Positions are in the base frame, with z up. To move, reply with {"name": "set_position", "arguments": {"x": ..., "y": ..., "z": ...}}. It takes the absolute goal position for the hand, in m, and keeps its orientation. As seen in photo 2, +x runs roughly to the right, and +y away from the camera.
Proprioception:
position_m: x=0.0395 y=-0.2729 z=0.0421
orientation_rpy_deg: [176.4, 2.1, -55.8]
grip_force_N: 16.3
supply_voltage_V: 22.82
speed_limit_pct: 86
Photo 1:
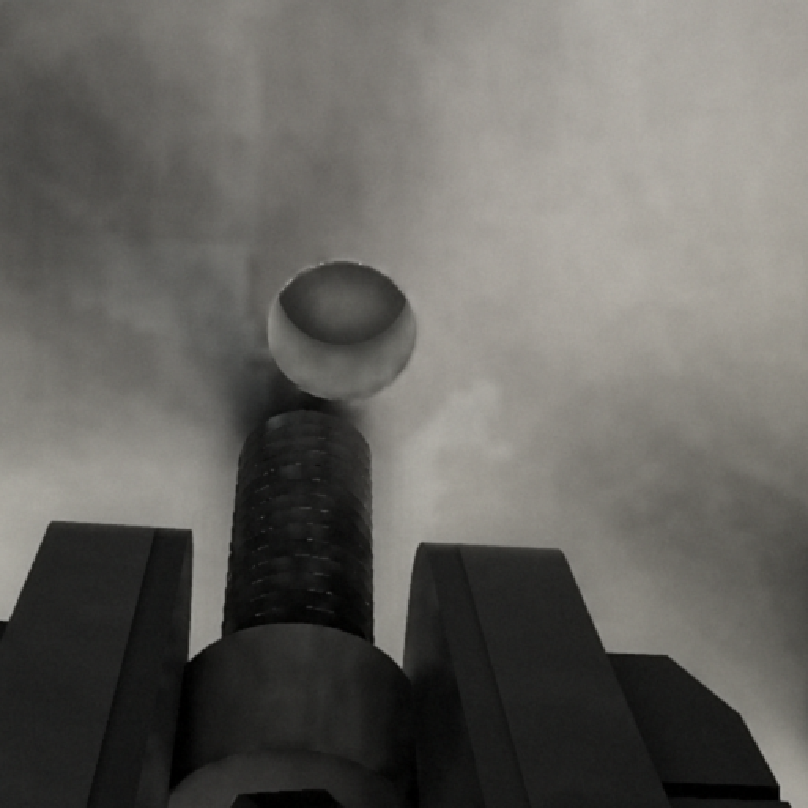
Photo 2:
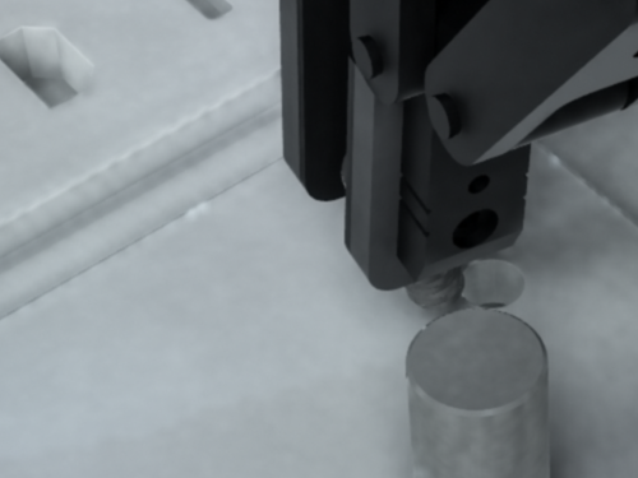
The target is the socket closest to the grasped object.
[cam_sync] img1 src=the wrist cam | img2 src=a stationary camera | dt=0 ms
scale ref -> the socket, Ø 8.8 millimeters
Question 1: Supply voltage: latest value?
22.82 V

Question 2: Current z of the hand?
0.0421

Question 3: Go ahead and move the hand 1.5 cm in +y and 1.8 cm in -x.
{"name": "set_position", "arguments": {"x": 0.0215, "y": -0.2579, "z": 0.0421}}
